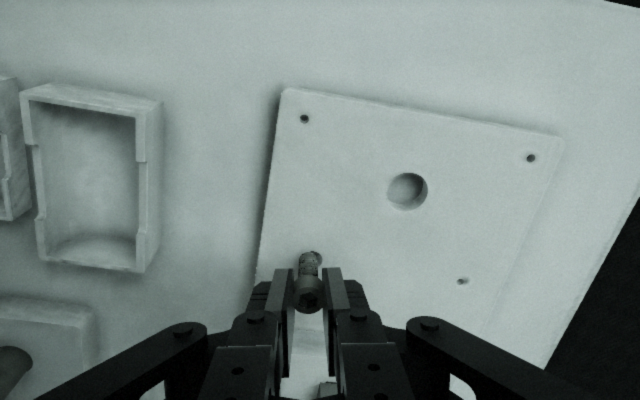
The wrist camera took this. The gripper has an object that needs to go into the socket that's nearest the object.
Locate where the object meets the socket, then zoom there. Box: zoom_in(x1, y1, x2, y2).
zoom_in(250, 220, 350, 320)
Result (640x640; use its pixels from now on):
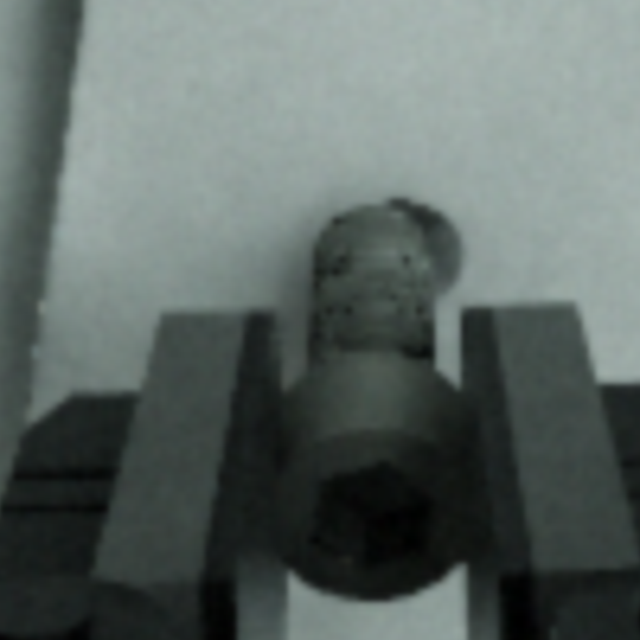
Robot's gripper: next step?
Shift the object 1.7 mm to the right and 1.8 mm away from the viewer. Then guide it straight in.
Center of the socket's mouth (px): [398, 257]
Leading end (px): [372, 256]
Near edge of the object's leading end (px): [371, 204]
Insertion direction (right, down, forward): [-0.03, -0.42, 0.91]
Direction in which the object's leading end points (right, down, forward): [-0.03, -0.40, 0.92]
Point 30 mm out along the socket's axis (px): [403, 546]
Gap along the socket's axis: 2.6 mm
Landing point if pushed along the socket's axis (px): [372, 235]
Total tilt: 1.2°
